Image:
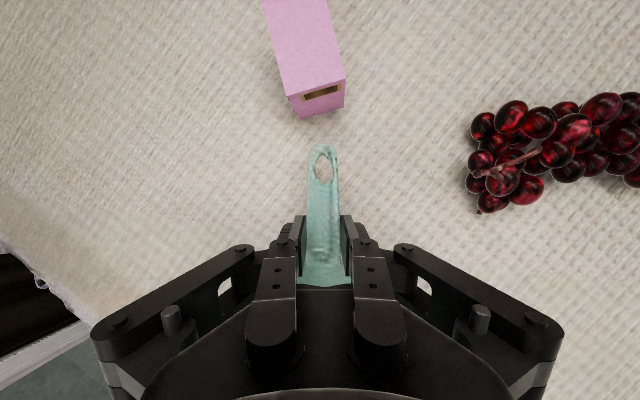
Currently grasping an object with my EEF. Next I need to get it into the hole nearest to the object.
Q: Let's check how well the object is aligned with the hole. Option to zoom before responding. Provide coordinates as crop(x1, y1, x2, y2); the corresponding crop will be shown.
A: crop(210, 20, 440, 250)
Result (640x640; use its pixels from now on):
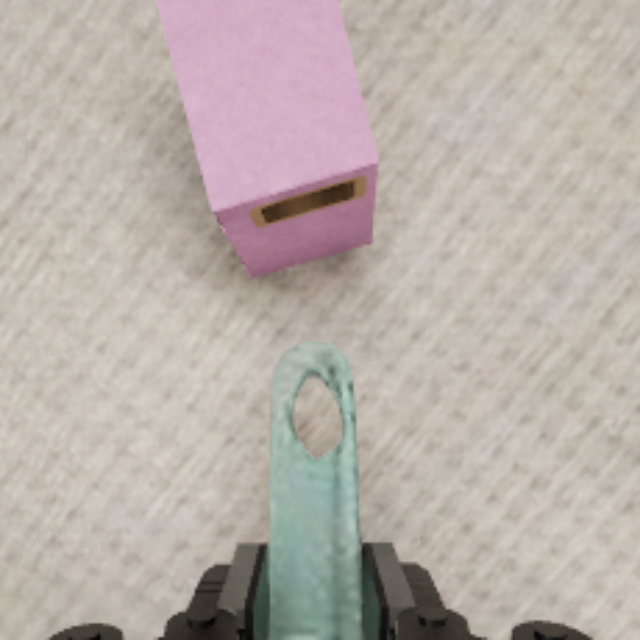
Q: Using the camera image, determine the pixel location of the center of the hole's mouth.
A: (308, 202)
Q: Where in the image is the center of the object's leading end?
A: (313, 344)
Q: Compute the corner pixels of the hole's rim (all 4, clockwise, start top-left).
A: (260, 208), (354, 179), (354, 197), (266, 223)
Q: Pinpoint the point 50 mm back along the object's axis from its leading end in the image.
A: (316, 558)
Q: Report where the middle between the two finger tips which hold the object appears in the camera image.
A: (315, 593)
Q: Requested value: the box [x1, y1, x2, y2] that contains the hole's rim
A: [260, 179, 354, 223]
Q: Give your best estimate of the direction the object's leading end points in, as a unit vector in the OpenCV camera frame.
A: [-0.01, -1.00, -0.04]
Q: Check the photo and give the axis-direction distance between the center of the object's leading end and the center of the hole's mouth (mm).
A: 30.6 mm
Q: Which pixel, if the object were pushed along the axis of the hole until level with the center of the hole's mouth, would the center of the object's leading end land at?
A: (279, 214)
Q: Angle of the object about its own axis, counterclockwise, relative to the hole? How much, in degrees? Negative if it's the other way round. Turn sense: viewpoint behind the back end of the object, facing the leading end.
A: -4
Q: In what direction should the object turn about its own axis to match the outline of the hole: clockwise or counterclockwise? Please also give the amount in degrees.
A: counterclockwise, 4°
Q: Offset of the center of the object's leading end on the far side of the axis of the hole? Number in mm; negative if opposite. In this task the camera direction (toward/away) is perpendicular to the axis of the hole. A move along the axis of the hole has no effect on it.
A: 1.8
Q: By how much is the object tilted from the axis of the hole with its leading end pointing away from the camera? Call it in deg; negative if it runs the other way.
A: 1
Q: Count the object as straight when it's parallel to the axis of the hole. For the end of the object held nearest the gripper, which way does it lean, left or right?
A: left
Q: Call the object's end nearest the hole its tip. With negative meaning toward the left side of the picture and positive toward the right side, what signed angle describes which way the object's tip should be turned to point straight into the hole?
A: -14°
